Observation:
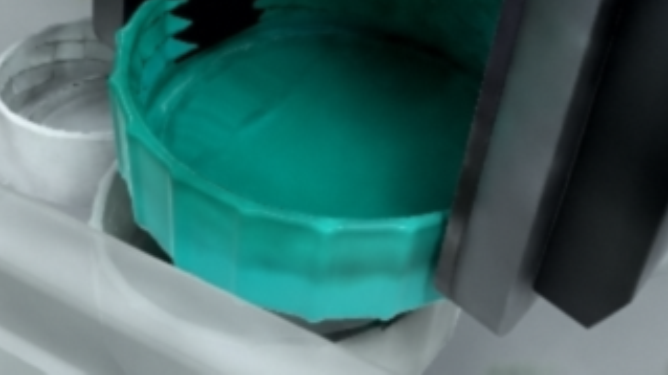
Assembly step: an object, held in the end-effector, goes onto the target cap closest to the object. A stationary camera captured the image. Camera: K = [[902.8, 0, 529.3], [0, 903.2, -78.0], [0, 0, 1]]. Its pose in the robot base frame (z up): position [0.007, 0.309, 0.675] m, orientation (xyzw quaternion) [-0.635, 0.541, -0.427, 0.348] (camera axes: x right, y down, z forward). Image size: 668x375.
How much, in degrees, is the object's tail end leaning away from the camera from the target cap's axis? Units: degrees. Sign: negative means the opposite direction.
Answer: -6
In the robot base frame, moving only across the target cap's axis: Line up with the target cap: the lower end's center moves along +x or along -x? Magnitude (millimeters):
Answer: +x, 5 mm
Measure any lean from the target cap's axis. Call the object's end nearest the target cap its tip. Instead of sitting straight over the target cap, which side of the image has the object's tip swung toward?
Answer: Left
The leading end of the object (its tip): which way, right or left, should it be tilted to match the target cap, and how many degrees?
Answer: Right, 3°
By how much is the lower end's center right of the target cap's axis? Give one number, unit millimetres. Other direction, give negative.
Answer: 4
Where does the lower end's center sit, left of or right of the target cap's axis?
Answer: right
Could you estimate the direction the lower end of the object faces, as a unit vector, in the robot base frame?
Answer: [0.09, 0.06, -0.99]
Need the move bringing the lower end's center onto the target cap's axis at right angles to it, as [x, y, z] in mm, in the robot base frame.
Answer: [5.1, 5.2, 0.0]
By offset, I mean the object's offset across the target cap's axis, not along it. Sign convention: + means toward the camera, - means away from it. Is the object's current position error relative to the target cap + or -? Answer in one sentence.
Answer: The error is +.
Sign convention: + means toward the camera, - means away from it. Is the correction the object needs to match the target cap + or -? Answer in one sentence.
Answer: The correction is -.
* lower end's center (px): [343, 150]
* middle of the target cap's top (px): [298, 191]
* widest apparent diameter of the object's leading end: 421 px
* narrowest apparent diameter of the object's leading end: 302 px
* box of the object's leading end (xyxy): [120, 26, 541, 330]
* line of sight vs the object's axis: 46°
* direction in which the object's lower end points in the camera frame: [-0.22, 0.85, 0.47]
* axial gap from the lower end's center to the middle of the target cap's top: 10 mm
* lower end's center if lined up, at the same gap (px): [305, 111]
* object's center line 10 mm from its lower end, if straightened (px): [352, 64]
